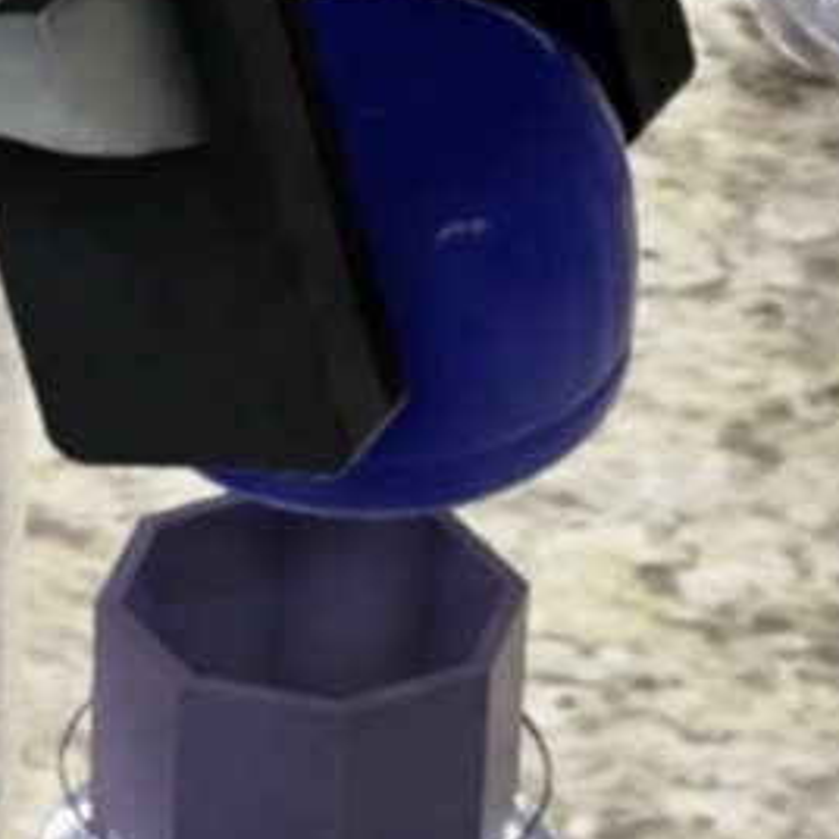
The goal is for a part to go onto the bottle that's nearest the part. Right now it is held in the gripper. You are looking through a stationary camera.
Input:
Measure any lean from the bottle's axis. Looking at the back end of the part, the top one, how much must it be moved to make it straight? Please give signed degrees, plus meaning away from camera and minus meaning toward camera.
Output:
+5°
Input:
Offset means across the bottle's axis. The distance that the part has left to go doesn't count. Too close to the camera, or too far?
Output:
Too far.
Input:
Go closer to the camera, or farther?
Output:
Closer.
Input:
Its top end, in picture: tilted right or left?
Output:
left
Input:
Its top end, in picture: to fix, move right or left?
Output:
right
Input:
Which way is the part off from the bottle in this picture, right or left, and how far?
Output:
Right, 3 mm
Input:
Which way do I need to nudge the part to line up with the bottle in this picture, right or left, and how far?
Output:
Left, 3 mm
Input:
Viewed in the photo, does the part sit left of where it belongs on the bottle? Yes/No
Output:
No
